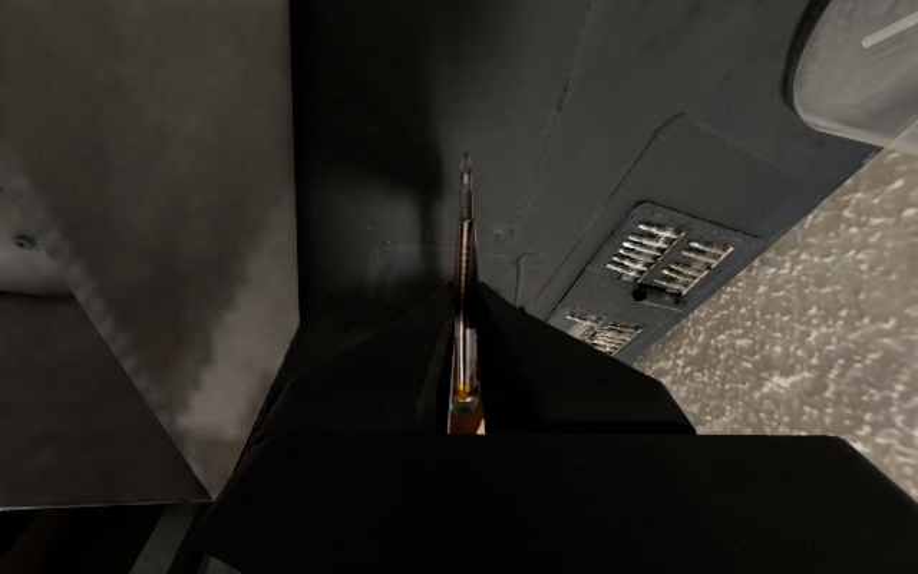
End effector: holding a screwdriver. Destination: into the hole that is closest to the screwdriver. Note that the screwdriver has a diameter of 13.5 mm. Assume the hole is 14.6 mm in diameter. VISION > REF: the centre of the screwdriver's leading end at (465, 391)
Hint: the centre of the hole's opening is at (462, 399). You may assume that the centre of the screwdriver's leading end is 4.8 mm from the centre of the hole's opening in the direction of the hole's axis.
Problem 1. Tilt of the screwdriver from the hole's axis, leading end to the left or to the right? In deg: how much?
Left, 1.0°
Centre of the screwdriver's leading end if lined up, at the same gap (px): (462, 394)
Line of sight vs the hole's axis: 27.7°
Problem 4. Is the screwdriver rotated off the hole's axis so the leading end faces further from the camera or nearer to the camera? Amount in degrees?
Nearer, 6.5°
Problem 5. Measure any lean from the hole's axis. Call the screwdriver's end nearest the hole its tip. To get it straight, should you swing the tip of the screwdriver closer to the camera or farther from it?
farther
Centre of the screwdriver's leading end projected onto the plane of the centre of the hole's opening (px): (465, 396)
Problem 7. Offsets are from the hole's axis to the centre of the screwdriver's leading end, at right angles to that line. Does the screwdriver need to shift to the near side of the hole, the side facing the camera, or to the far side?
near
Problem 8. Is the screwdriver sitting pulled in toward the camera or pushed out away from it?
Pushed out away from the camera, 1.6 mm.
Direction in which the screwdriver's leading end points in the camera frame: [0.01, 0.83, 0.55]
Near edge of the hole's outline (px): (463, 413)
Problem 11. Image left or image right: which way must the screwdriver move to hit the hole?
Image left
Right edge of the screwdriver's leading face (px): (479, 391)
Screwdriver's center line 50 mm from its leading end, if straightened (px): (464, 322)
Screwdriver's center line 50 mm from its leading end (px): (466, 312)
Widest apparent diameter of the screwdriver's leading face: 27 px
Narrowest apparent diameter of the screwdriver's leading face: 24 px
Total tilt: 6.5°
